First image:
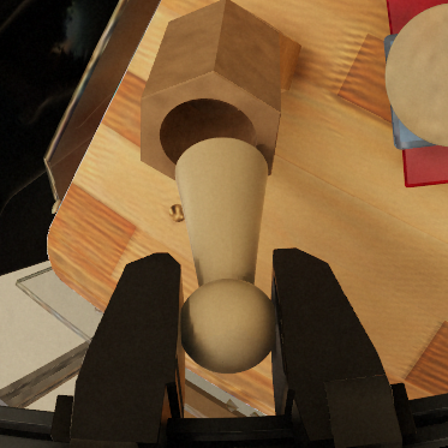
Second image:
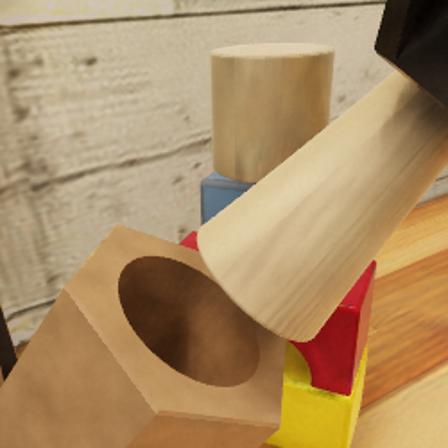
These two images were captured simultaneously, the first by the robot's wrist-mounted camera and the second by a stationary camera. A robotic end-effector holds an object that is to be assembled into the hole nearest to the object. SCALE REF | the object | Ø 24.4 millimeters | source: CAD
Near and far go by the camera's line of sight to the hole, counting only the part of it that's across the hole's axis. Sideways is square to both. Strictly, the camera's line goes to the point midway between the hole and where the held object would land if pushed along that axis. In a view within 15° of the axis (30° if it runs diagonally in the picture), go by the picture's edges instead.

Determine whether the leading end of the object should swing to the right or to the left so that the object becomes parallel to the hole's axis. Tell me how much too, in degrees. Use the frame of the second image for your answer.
2.6 degrees right
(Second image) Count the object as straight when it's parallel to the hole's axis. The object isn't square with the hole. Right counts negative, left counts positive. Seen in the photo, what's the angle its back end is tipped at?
-2.6°
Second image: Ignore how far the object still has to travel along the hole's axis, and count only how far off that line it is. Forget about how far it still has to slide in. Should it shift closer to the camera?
Yes
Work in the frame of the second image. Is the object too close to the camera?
No.
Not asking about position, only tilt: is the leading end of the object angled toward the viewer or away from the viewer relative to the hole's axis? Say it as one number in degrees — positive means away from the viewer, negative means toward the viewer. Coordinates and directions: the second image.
-5.5
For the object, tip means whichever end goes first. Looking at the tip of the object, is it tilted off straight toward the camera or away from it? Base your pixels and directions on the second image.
Toward
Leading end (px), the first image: (221,172)
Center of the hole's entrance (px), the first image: (207,139)
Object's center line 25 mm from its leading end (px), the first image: (224,241)
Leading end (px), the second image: (256,281)
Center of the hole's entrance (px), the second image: (192,315)
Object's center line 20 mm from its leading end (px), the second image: (349,187)
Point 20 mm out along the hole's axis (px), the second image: (268,226)
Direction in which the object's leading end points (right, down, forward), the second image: [-0.61, 0.68, 0.41]
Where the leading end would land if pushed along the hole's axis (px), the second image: (219,322)
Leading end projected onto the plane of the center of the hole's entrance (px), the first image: (224,149)
